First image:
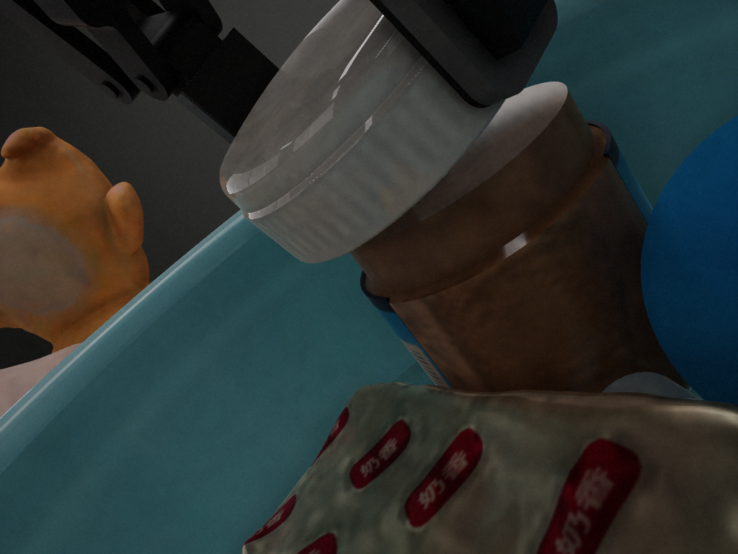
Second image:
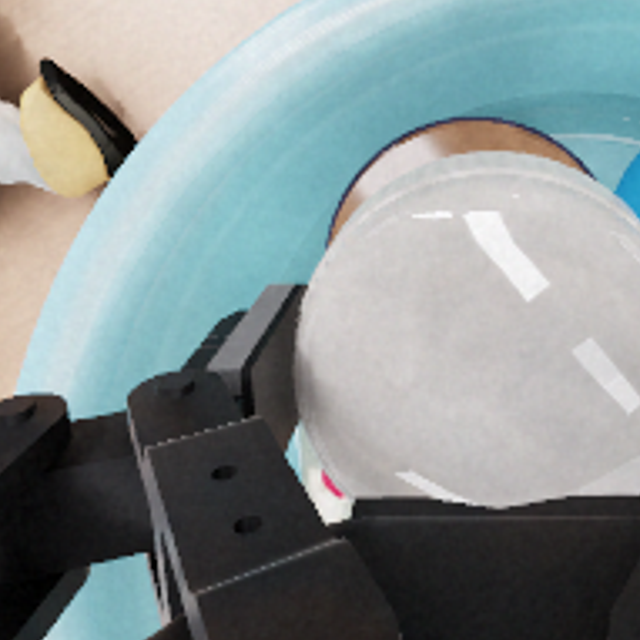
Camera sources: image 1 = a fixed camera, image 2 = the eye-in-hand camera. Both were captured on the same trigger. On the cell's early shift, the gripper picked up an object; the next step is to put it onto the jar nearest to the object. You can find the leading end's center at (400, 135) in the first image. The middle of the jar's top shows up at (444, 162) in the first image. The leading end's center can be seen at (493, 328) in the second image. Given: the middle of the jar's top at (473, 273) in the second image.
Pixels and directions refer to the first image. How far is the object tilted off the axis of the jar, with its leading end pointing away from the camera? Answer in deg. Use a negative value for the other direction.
8
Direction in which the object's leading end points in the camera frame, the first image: [0.71, 0.58, 0.40]
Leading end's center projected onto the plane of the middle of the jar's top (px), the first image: (432, 181)
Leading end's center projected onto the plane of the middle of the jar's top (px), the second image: (493, 316)
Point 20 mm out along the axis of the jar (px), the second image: (471, 285)
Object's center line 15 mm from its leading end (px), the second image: (494, 363)

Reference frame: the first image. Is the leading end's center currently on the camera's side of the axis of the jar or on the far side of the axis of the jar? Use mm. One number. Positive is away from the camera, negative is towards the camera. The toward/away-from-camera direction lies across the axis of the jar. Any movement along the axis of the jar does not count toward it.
-8.7

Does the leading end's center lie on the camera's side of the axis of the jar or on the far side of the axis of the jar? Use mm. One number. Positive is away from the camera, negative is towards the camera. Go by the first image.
-8.7
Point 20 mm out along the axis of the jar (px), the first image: (396, 90)

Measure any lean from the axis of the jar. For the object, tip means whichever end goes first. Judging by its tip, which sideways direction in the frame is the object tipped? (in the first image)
Right

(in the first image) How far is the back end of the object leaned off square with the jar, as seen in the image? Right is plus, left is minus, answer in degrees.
-11°
